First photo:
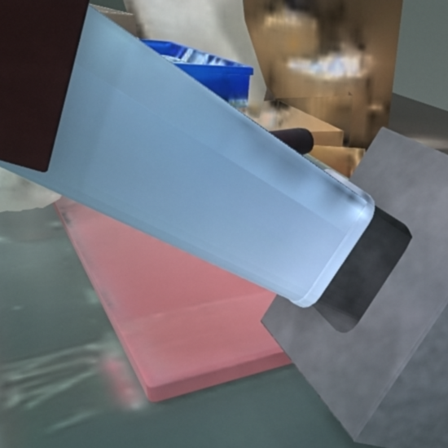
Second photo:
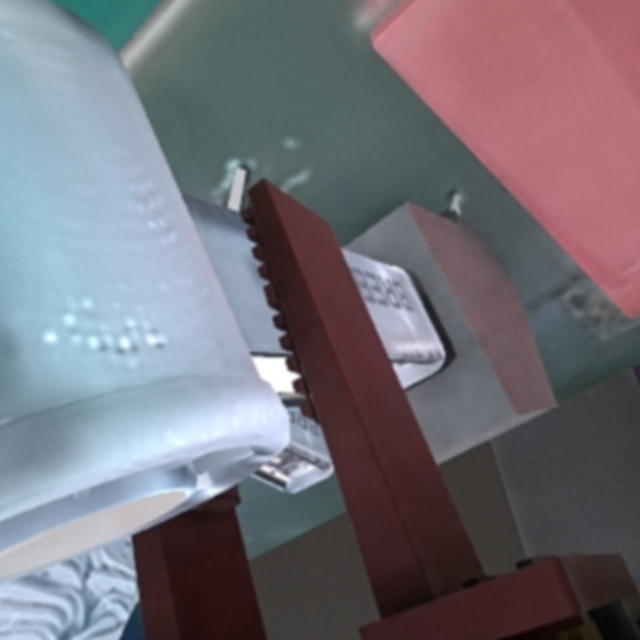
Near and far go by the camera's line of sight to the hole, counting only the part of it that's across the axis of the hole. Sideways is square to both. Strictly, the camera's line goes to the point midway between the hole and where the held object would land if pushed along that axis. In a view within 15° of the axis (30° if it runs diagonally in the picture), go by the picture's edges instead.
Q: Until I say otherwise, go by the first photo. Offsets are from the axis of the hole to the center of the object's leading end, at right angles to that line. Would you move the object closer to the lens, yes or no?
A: Yes
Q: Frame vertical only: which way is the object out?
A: Toward the top
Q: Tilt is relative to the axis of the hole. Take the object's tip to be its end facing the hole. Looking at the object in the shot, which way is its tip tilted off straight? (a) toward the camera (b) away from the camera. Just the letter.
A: a
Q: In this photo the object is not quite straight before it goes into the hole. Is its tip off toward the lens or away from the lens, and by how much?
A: Toward the lens, 4°
